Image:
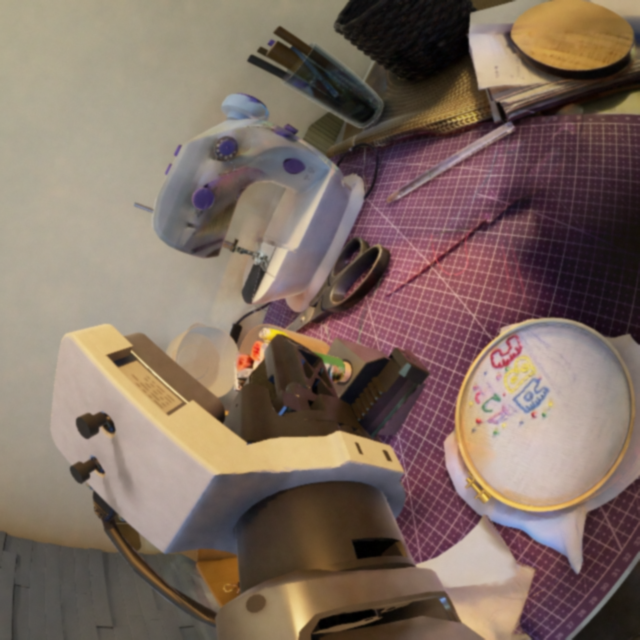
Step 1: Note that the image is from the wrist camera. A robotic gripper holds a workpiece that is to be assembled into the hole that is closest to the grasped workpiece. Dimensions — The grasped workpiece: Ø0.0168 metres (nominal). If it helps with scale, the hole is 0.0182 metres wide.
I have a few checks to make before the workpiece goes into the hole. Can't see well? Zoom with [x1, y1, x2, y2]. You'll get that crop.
[290, 340, 390, 440]
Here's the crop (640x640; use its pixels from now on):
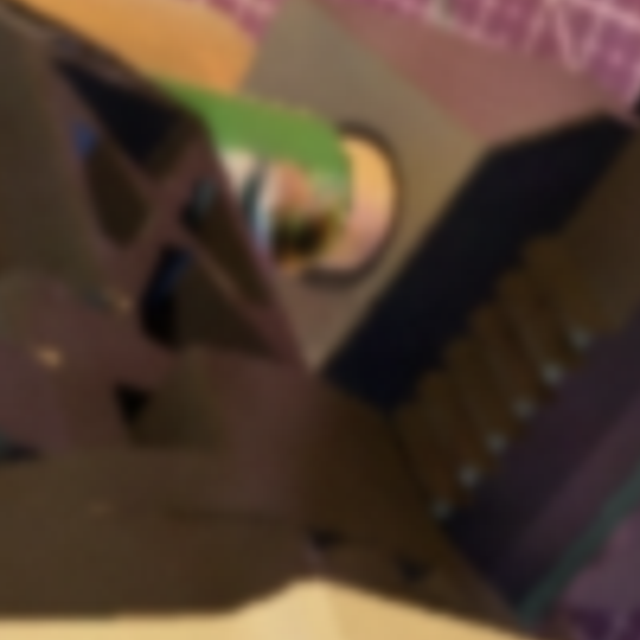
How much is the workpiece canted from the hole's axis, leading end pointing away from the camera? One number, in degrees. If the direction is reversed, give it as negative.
0
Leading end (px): [349, 205]
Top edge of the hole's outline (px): [358, 121]
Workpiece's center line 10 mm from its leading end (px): [275, 190]
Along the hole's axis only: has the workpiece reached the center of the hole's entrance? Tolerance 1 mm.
Yes
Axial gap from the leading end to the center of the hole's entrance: 0.4 mm
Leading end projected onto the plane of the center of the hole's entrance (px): [351, 206]
